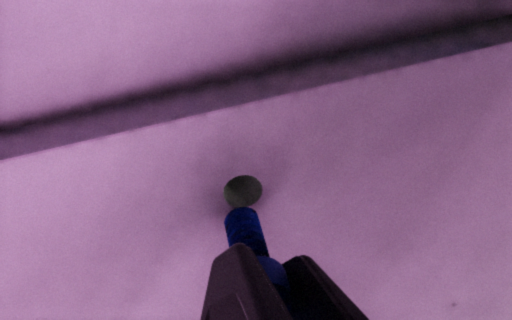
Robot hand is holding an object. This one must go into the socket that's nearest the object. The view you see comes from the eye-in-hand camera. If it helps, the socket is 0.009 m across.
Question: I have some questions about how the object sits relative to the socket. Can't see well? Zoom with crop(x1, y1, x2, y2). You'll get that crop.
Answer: crop(170, 140, 300, 270)
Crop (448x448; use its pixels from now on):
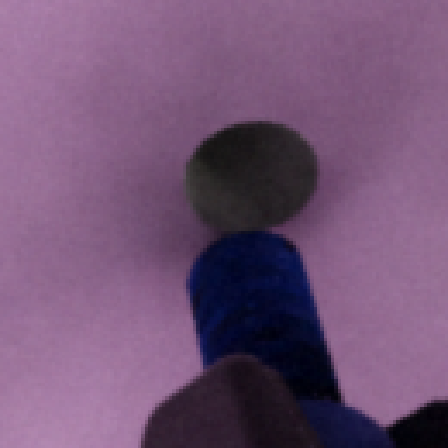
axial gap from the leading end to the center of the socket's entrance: 3.5 mm
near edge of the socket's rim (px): (238, 126)
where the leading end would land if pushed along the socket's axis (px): (237, 244)
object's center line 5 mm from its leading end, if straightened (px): (256, 320)
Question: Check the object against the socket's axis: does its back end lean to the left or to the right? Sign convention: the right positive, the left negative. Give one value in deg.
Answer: 0
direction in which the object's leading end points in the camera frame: [-0.16, -0.53, 0.83]
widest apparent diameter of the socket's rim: 133 px
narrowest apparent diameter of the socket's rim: 106 px
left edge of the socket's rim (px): (187, 195)
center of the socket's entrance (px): (251, 179)
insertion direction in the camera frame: [-0.17, -0.53, 0.83]
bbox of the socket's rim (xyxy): [186, 124, 316, 232]
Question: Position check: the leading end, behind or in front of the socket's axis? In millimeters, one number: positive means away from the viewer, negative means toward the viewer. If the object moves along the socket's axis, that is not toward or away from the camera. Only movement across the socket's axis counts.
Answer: +5.1
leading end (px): (244, 274)
